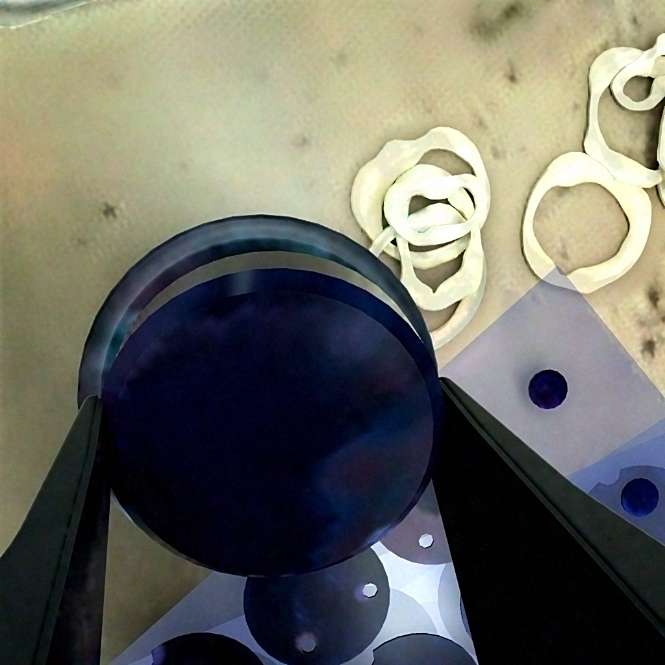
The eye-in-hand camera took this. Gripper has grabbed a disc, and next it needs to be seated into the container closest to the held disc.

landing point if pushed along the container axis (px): (271, 396)
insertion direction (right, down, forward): [-0.12, -0.08, 0.99]
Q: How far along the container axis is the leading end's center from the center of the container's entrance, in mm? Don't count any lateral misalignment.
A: Unclear from nearly end-on: about 2 to 17 mm. A side view would help.
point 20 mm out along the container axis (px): (266, 416)
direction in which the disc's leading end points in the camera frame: [-0.11, -0.35, 0.93]
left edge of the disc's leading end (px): (109, 410)
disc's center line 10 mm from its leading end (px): (275, 432)
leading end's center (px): (273, 406)
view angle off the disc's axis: 26°
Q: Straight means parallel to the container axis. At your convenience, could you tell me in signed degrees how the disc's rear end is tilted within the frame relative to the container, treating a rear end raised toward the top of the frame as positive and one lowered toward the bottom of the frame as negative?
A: -16°
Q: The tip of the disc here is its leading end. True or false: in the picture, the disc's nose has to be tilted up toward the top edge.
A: False
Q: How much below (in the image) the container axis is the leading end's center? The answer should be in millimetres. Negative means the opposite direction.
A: -0.1
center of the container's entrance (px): (263, 397)
